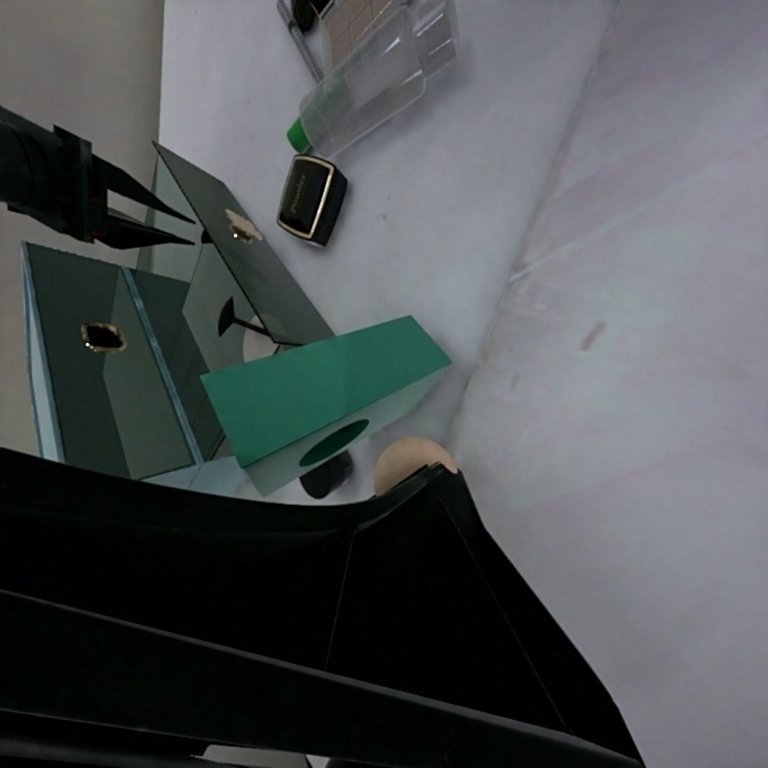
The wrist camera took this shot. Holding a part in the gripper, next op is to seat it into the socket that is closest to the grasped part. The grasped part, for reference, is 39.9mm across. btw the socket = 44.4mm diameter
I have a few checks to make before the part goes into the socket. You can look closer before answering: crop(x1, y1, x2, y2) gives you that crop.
crop(250, 280, 470, 500)
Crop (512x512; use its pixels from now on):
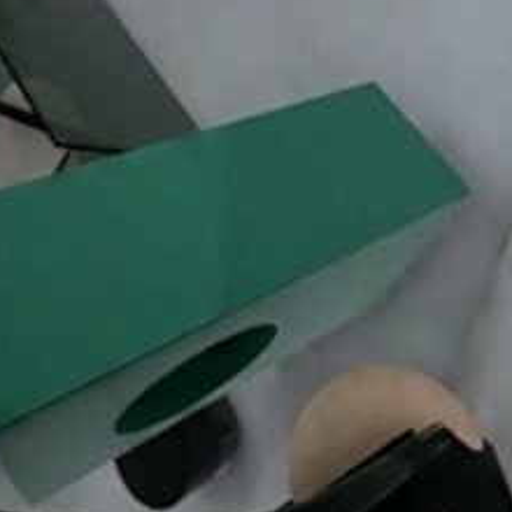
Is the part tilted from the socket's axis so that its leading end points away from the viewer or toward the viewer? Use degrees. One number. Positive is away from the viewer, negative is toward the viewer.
-0.9
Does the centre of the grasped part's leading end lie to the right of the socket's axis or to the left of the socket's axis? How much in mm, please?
Right, 24.2 mm
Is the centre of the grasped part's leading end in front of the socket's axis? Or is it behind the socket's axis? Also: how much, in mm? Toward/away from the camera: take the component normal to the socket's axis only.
Can't tell exactly from this view: somewhere between 17.0 mm in front and 7.0 mm in front. A closer look or another angle would help.
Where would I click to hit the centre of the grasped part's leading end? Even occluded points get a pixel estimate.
[331, 381]
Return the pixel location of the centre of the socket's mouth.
[201, 379]
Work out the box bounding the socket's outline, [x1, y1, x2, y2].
[113, 323, 277, 434]
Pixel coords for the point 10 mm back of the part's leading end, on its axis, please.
[357, 422]
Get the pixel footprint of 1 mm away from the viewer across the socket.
1.0
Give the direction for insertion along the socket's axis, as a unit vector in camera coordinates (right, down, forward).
[-0.57, -0.76, 0.31]
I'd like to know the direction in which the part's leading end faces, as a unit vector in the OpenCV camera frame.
[-0.54, -0.78, 0.30]
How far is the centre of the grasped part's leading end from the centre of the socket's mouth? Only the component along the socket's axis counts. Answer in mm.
19.8 mm
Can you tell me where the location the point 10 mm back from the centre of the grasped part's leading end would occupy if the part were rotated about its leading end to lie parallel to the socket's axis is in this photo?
[359, 421]
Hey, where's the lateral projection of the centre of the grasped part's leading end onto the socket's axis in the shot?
[244, 451]
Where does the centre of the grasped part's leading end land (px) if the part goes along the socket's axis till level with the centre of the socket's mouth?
[280, 307]
